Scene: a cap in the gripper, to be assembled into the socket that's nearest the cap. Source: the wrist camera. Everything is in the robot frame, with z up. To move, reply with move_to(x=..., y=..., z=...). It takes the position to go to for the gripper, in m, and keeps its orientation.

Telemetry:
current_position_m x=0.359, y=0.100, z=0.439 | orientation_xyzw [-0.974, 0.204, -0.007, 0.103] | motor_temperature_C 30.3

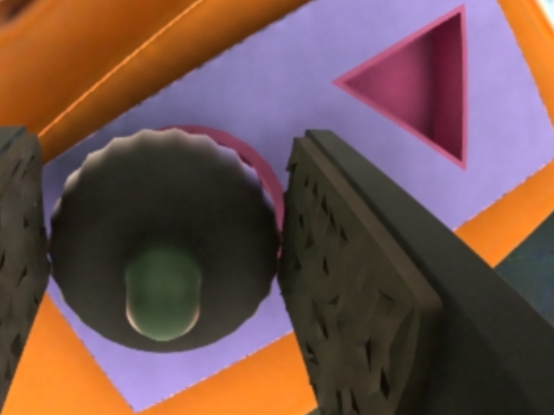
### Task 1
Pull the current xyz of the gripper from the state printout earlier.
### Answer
x=0.359, y=0.100, z=0.439
